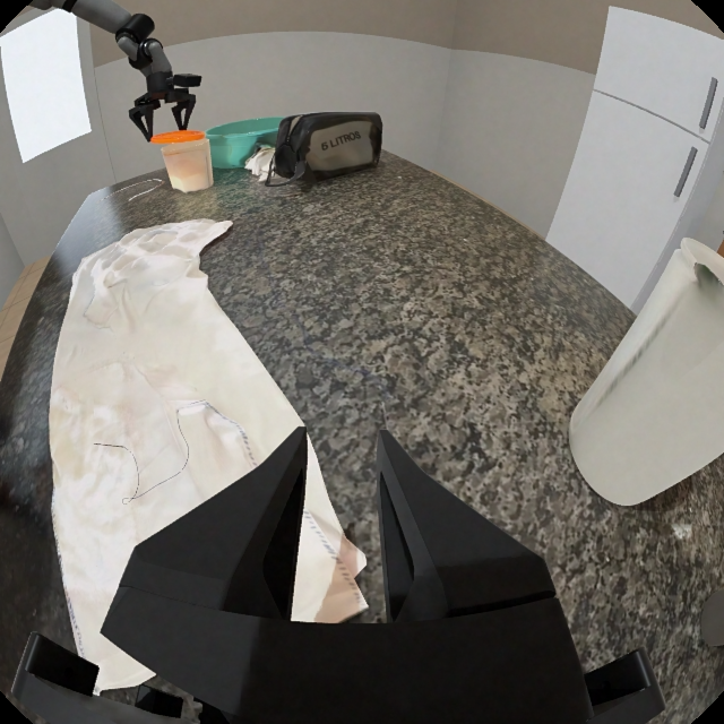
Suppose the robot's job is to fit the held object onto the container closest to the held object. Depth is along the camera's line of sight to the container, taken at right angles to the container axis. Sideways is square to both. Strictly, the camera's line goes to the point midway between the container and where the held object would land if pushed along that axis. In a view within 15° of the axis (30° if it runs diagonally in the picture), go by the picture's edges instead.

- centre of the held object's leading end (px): (177, 138)
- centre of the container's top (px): (184, 144)
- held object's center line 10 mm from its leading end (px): (177, 134)
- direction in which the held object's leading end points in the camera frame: [-0.18, 0.70, 0.69]
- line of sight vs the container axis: 81°
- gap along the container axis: 0.016 m
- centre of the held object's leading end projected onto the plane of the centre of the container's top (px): (178, 146)

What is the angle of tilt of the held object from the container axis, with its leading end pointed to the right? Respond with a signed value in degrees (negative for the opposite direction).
-8

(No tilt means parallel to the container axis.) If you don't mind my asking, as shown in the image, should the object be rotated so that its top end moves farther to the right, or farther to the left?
Its top end should move 8° farther to the left.

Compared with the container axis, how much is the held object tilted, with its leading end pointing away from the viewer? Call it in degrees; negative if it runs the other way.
-1

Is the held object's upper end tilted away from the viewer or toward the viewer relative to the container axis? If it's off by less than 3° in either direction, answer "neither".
neither
